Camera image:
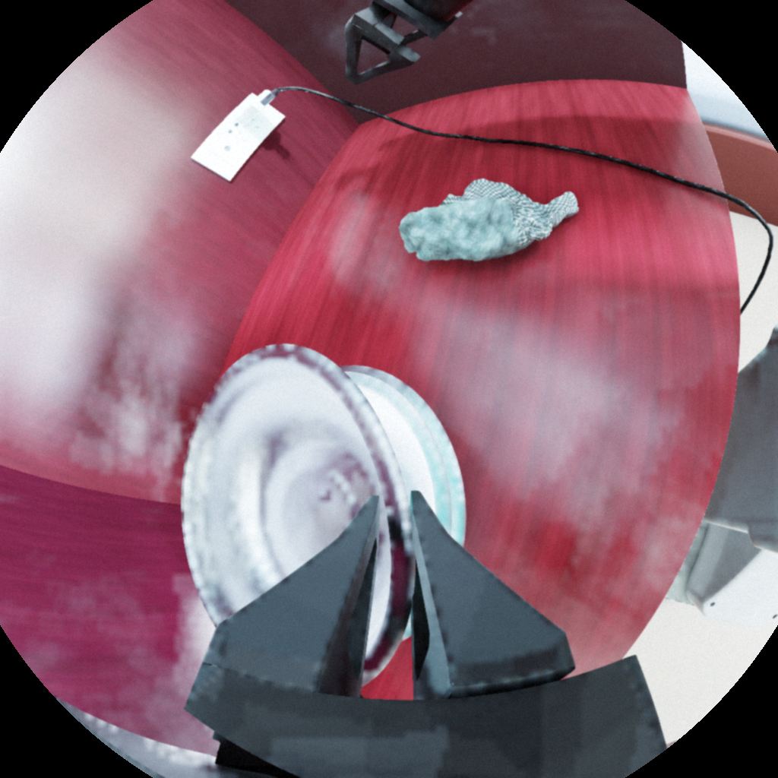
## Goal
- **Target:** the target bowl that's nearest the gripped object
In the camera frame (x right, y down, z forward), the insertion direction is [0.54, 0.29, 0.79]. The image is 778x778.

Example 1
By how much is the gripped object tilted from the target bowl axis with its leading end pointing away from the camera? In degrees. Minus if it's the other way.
+1

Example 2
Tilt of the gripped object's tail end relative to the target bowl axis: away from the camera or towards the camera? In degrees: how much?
Towards, 1°

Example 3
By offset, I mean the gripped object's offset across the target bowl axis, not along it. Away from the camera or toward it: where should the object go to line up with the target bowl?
Away from it

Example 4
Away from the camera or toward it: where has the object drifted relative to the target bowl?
Toward it
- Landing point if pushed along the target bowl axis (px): [323, 519]

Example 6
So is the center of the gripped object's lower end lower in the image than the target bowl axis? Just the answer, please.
Yes

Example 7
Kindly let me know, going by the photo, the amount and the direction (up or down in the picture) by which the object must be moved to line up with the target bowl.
Up, 6.2 mm
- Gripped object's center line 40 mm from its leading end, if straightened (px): [256, 518]
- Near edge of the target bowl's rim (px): [434, 501]
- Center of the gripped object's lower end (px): [314, 519]
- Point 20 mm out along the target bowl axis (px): [287, 508]
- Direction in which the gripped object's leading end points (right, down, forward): [0.53, 0.22, 0.82]
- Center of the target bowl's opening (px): [312, 509]

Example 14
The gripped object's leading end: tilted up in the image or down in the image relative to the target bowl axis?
Up

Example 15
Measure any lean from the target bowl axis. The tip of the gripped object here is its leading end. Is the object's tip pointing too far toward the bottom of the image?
No
